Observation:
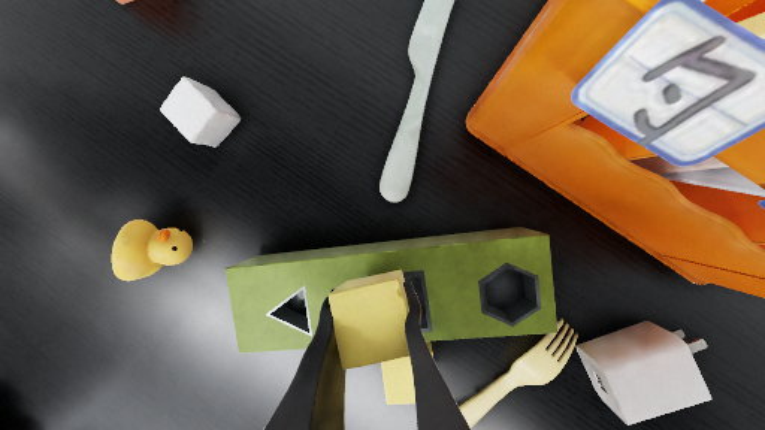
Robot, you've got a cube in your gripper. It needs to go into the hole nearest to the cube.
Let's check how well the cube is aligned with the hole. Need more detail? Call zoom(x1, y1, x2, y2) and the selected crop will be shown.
zoom(320, 240, 490, 410)
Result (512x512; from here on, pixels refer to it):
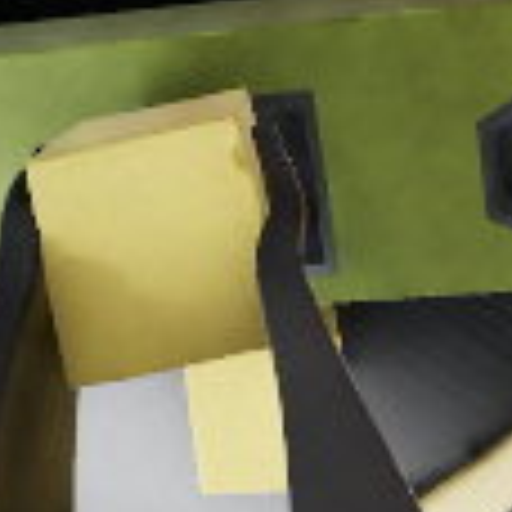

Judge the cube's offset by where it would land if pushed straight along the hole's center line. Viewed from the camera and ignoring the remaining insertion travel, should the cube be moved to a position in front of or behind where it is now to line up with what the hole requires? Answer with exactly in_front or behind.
behind

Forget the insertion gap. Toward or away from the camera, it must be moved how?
Away from the camera

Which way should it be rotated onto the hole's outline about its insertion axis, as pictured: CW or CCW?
CW

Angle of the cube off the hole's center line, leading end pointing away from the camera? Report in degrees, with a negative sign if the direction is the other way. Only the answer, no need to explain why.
+8

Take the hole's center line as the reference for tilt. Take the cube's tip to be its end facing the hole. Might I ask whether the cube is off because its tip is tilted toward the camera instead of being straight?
No

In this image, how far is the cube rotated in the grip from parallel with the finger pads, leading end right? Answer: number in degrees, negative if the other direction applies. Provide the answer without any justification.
0

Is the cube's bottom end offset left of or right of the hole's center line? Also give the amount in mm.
9.5 mm left

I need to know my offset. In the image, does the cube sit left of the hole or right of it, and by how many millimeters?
Left of it, 9.5 mm
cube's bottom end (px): [182, 189]
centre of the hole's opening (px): [231, 191]
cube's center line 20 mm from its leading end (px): [169, 222]
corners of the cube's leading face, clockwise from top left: [79, 121], [250, 85], [289, 261], [114, 294]
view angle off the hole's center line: 24°
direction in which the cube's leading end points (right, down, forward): [0.10, 0.08, 0.99]
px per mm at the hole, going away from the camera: 4.6
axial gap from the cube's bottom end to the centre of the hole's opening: 12.6 mm
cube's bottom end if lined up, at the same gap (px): [228, 219]
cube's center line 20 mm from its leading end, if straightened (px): [169, 241]
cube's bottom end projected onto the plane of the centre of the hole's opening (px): [189, 164]
